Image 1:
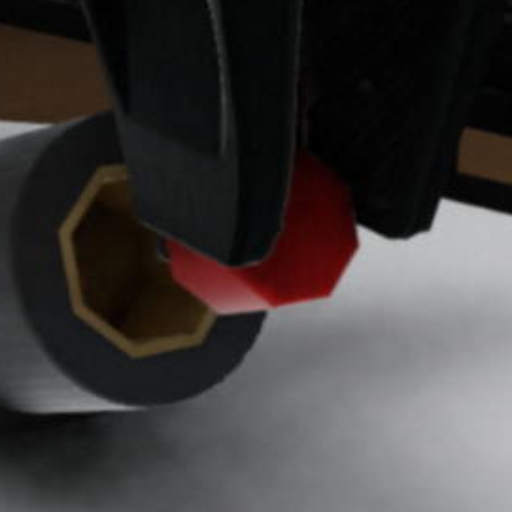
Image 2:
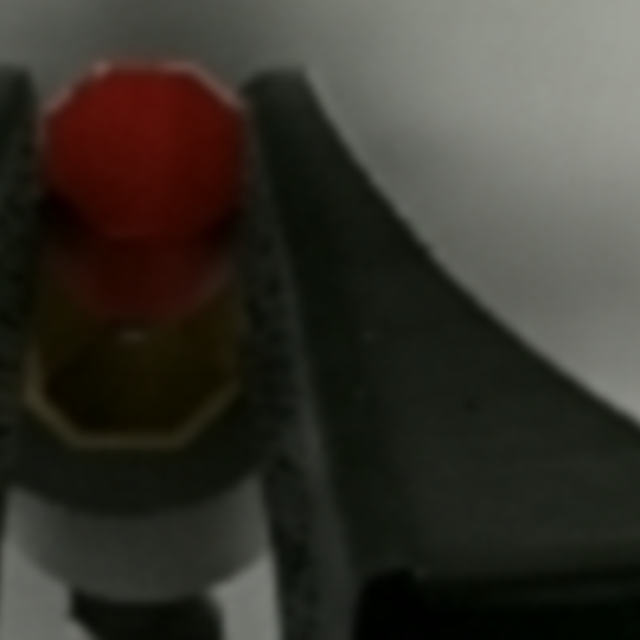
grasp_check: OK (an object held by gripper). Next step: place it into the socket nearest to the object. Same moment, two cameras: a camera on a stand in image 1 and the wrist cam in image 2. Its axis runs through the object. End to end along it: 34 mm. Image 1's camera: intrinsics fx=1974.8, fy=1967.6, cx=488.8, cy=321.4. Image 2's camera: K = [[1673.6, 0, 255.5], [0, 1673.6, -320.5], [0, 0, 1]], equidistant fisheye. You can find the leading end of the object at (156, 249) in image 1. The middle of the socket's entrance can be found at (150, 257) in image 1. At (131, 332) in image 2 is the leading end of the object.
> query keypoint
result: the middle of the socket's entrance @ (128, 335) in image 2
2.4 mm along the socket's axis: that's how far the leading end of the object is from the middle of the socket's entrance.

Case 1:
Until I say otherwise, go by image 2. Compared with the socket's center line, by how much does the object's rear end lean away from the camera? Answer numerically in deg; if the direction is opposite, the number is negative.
-1

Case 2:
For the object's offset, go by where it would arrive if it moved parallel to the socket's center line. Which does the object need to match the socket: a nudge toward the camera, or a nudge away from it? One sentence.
It needs a nudge away from the camera.

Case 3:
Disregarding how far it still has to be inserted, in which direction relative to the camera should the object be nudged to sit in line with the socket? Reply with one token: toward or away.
away

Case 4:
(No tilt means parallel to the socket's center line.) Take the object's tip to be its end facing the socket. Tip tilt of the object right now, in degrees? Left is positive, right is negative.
+6°

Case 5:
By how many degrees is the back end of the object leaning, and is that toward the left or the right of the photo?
6°, toward the right.
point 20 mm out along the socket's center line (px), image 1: (239, 243)
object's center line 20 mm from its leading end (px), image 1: (231, 237)
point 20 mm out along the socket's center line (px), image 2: (114, 237)
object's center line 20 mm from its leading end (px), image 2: (141, 233)
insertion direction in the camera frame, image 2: [0.00, 0.74, 0.67]
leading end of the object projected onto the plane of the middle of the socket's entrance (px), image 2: (132, 342)
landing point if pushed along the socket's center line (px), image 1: (146, 251)

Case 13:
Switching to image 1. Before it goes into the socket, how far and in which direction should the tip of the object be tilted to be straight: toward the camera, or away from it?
6° toward the camera

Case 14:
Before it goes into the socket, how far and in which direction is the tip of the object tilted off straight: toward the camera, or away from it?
6° away from the camera

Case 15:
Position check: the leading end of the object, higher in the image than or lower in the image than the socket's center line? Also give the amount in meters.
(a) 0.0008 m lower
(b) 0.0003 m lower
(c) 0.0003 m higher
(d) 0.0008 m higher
d

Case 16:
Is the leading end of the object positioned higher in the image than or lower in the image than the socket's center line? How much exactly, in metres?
higher, 0.0008 m
